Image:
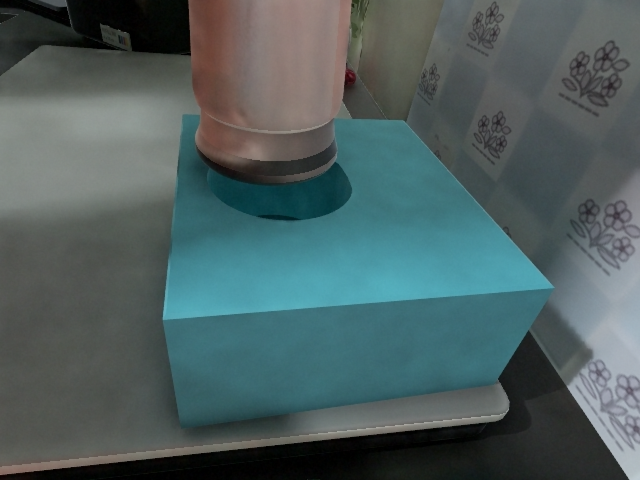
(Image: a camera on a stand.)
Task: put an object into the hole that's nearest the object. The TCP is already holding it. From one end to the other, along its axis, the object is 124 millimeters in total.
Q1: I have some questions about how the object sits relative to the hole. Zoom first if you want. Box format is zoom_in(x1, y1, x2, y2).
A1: zoom_in(90, 0, 410, 320)
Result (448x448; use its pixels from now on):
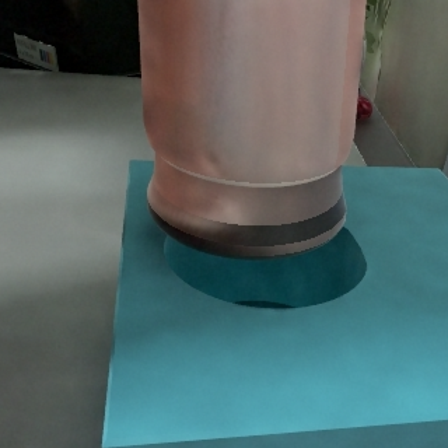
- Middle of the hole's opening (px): (267, 248)
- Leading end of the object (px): (248, 209)
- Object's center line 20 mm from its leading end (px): (251, 125)
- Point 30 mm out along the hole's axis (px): (276, 120)
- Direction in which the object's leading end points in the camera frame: [-0.10, 0.78, 0.62]
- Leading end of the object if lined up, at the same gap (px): (269, 223)
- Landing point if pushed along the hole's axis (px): (247, 234)
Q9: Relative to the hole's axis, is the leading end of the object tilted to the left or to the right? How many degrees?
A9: 0.5° right
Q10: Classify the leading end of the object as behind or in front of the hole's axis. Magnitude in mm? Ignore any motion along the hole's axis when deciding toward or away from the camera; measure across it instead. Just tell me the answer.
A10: 6.3 mm behind
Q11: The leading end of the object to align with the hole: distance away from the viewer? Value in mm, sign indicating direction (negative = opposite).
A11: -6.3
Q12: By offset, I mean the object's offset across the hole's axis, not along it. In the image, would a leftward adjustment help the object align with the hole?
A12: No
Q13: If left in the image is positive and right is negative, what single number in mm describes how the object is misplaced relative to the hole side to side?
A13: +5.0 mm
